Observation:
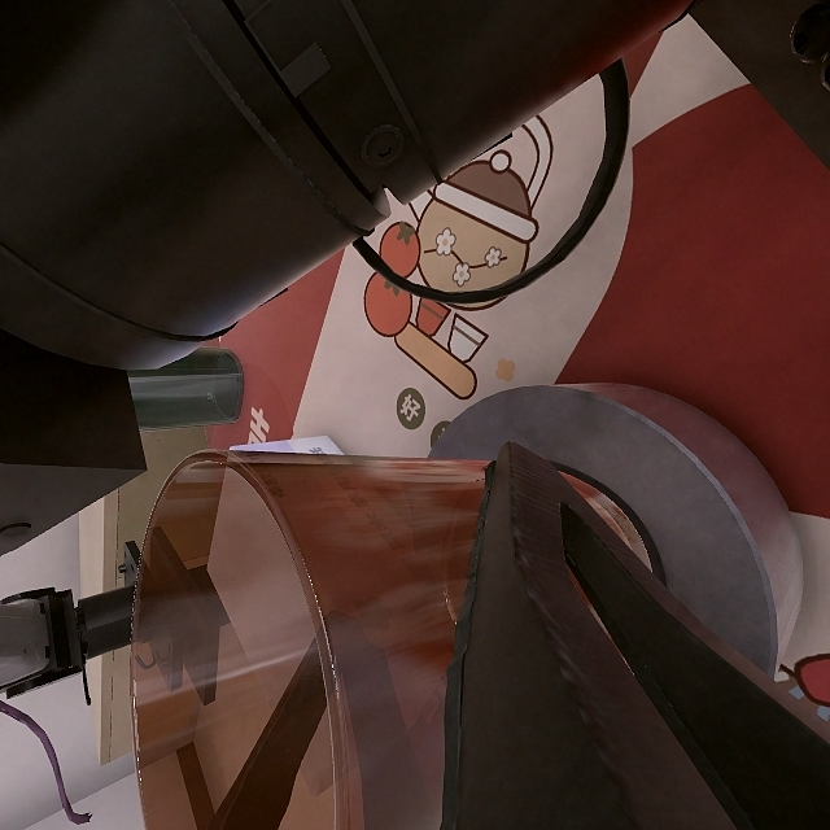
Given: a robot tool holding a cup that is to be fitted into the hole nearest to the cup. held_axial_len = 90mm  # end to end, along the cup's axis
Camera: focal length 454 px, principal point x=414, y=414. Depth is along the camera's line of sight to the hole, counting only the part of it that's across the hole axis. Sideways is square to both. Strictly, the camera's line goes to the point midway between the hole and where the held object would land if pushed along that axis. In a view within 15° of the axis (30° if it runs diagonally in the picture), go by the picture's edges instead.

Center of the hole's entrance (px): x=540, y=572
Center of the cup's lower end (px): x=533, y=577
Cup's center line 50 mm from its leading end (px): x=403, y=622
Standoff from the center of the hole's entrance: 4.0 mm
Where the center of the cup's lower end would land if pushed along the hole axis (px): x=540, y=572
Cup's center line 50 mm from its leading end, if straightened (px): x=400, y=654

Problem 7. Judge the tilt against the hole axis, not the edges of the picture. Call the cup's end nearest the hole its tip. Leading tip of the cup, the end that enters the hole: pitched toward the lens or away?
Away

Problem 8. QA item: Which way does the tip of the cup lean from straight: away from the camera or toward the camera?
The tip leans 6° away from the camera.

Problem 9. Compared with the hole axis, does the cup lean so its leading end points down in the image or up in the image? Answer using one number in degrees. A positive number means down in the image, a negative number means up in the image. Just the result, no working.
5

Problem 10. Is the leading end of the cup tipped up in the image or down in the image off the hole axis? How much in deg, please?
Down, 5 degrees
